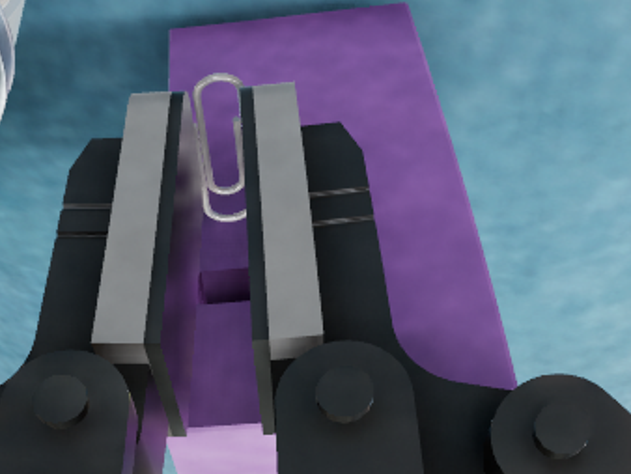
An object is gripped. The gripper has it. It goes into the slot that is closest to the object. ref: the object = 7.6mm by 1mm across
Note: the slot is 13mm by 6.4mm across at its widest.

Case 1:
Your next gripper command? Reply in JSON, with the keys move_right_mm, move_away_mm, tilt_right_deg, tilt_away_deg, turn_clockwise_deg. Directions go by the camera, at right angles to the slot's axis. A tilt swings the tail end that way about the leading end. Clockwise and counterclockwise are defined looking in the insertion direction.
{"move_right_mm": -0.6, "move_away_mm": -0.6, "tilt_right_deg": 0, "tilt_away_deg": 0, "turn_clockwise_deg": 3}
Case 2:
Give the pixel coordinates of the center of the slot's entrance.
(236, 285)
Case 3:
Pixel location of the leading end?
(231, 219)
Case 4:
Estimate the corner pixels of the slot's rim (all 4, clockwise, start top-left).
(195, 272), (276, 264), (279, 297), (195, 305)
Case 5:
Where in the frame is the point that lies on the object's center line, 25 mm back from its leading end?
(215, 97)
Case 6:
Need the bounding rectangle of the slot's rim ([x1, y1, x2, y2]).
[195, 264, 279, 305]
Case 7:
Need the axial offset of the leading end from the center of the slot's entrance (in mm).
16.2 mm
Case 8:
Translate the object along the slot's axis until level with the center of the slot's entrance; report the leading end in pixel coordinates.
(240, 281)
